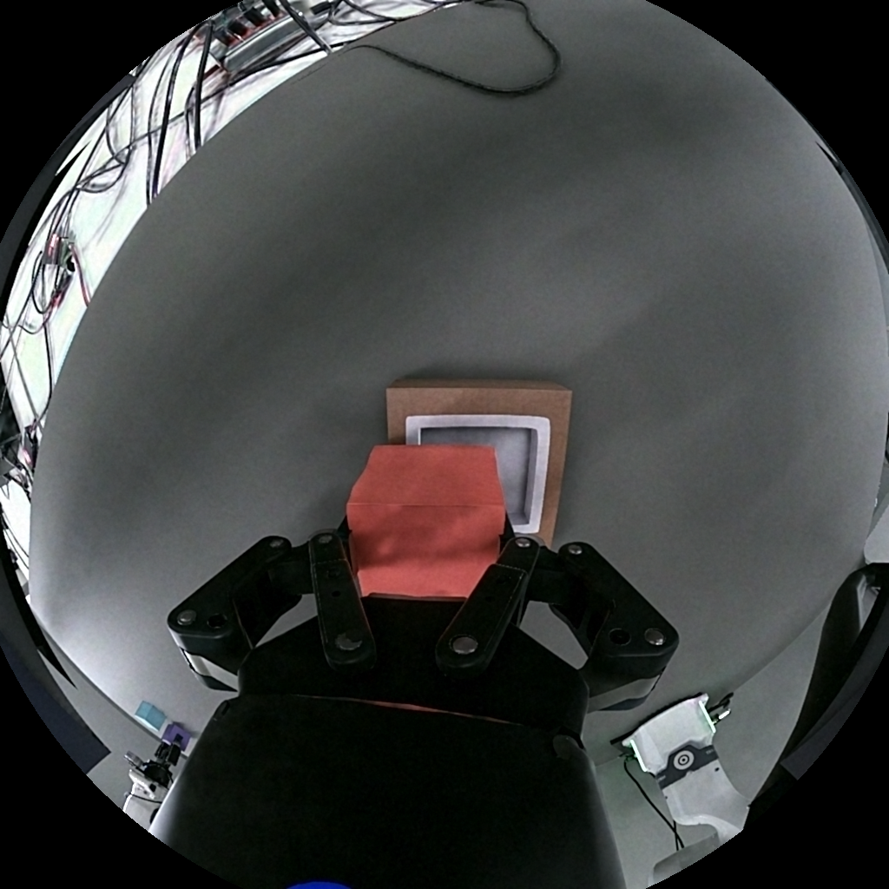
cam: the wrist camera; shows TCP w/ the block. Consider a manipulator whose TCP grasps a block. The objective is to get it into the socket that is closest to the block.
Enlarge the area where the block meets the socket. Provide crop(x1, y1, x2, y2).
crop(290, 270, 660, 640)
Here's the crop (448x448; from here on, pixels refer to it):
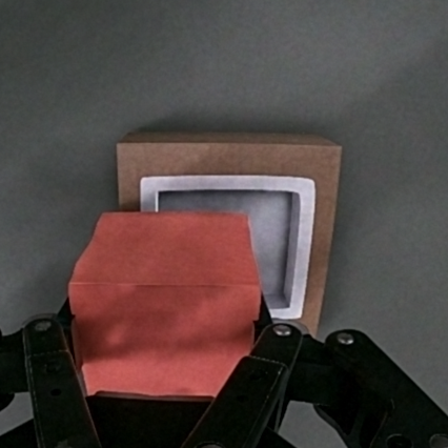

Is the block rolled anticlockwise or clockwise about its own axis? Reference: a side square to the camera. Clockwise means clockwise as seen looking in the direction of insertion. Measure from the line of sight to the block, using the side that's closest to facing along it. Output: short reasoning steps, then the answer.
Across its leading end, its midline runs from (105, 271) to (248, 273)
Square to the camera, that would run from (105, 267) to (247, 277)
So it's rolled about 4° anticlockwise
Final answer: Anticlockwise

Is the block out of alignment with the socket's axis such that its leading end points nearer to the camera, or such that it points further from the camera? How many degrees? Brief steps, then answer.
If it were straight, the block would be seen about 27° from end-on
It's seen about 30° from end-on
Its back end leans 30 - 27 = 3° further from the camera, so its leading end points nearer to the camera
Final answer: 3° nearer

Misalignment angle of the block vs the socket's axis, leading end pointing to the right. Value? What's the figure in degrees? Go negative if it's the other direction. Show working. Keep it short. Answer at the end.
Leading end at (176, 273)
50 mm back along its center line: (171, 343)
If it were straight, that would be at (173, 338)
The difference has a component of 2.5 px to the left
At about 2.86 px/mm, that's 2.5 / 2.86 = 0.9 mm
Its back end leans asin(0.9 / 50) = 1° that way, so its leading end points to the right
Final answer: +1

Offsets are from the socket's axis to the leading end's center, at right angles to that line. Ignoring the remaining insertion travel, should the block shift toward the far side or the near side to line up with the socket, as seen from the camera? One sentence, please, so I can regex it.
It should shift toward the near side.

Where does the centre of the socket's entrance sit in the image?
(227, 254)

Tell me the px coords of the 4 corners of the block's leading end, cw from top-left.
(100, 210), (252, 211), (243, 326), (111, 324)

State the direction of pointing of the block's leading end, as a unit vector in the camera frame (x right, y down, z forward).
[0.01, -0.36, 0.93]

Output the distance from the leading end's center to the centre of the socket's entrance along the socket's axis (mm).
5.8

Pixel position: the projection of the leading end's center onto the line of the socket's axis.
(228, 259)
